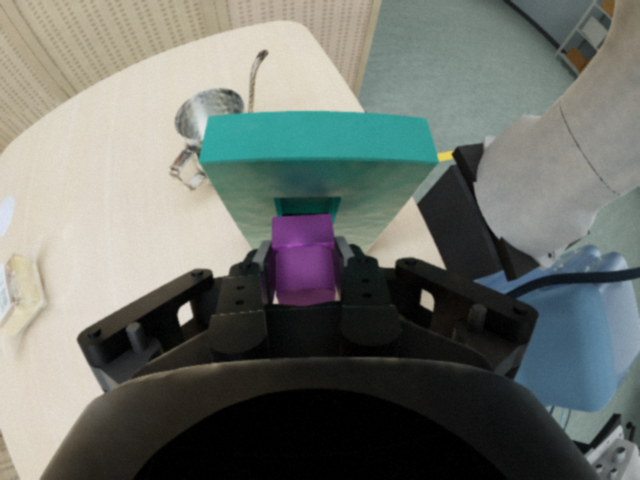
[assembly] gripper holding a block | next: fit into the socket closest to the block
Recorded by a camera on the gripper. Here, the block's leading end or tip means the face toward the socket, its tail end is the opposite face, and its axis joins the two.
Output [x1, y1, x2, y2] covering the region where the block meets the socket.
[160, 140, 340, 320]
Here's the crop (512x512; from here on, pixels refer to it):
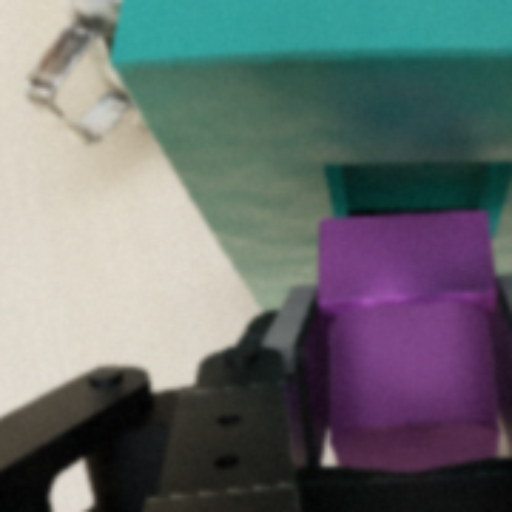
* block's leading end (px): (409, 302)
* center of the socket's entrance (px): (417, 230)
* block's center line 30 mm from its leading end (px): (416, 435)
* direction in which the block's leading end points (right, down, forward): [-0.07, -0.85, 0.52]
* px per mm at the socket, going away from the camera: 1.6
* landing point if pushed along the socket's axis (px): (407, 225)
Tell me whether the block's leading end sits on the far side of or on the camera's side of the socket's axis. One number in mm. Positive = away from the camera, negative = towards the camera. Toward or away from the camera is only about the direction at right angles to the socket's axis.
-2.8
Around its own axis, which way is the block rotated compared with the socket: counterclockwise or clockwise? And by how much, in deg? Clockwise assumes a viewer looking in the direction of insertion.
counterclockwise, 2°
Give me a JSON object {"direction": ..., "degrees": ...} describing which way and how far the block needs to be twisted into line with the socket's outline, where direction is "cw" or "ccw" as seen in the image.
{"direction": "cw", "degrees": 2}
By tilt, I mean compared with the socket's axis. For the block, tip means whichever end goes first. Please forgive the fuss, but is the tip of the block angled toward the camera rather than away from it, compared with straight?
No
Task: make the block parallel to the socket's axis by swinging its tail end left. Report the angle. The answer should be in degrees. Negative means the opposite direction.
1
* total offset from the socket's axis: 3.5 mm
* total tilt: 14°
